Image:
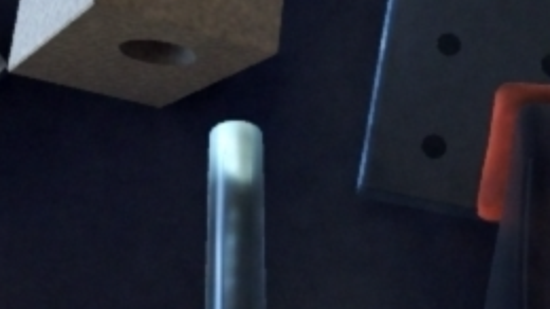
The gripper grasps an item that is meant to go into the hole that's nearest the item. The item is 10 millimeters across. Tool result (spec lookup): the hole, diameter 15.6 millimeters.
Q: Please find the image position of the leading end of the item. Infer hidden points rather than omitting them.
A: (236, 134)

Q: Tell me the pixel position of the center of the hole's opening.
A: (157, 52)

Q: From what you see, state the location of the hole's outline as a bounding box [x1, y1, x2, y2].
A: [118, 39, 196, 65]

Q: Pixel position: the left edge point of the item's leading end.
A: (209, 132)

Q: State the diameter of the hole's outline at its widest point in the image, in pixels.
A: 79

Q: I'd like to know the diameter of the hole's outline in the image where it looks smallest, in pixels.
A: 24

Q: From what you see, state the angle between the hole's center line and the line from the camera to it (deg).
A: 72

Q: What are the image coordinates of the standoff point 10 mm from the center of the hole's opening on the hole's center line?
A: (151, 100)

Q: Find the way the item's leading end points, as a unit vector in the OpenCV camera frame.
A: [-0.04, -0.80, 0.59]

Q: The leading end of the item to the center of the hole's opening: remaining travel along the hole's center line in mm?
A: 17.0 mm

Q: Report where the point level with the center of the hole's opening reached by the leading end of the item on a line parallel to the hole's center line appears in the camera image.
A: (245, 49)

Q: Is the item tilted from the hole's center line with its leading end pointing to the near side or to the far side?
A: far side

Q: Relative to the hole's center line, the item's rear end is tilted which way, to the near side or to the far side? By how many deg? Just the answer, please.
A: 22° to the near side

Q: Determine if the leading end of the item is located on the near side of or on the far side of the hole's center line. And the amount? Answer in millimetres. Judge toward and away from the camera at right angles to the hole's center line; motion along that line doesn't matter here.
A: 9.3 mm to the near side

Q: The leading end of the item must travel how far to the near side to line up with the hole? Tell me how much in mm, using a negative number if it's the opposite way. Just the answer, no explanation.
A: -9.3

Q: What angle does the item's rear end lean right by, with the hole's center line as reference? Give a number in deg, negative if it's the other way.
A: +4

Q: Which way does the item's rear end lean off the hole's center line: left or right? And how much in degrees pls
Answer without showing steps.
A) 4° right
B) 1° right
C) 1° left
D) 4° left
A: A

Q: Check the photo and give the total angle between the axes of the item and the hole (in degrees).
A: 22
